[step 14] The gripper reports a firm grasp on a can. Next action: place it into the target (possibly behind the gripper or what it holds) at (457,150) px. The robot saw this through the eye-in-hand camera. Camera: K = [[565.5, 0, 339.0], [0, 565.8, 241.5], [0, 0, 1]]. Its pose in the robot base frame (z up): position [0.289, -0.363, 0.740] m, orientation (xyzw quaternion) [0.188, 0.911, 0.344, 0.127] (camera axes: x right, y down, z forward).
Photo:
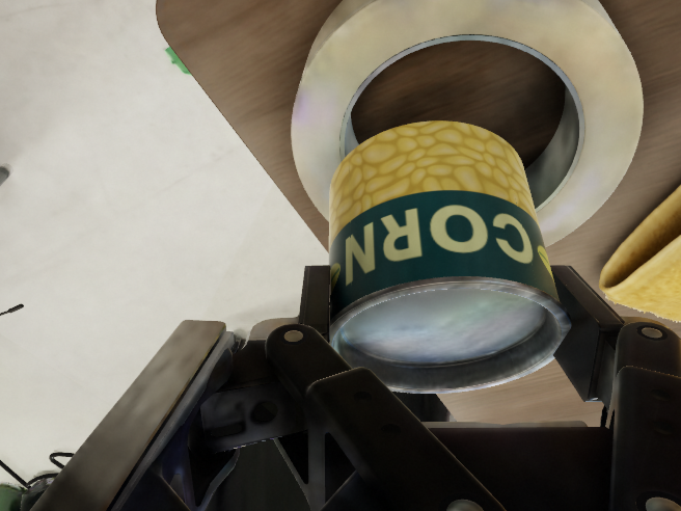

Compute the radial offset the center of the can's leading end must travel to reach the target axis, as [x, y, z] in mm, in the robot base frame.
[-12.9, -3.8, 0.0]
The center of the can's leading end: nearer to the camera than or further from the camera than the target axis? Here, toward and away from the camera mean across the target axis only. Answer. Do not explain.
further
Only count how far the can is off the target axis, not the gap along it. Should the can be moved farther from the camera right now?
No
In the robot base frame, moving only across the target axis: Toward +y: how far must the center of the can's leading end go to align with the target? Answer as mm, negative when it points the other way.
-4
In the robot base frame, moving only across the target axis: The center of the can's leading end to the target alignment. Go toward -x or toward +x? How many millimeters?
13 mm -x
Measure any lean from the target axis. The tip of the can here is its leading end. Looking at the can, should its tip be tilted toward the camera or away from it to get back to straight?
away
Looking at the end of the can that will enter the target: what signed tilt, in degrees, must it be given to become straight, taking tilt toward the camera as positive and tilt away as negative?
-12°
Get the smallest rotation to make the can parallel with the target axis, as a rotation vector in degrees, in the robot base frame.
[12, 1, 0]
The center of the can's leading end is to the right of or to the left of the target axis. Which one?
left
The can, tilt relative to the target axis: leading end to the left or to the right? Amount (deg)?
4 degrees left
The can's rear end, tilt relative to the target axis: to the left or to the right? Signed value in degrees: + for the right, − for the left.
+4
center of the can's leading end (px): (425, 192)
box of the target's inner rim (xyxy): [343, 39, 579, 235]
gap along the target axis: 12 mm
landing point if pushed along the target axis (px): (425, 171)
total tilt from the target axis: 12 degrees
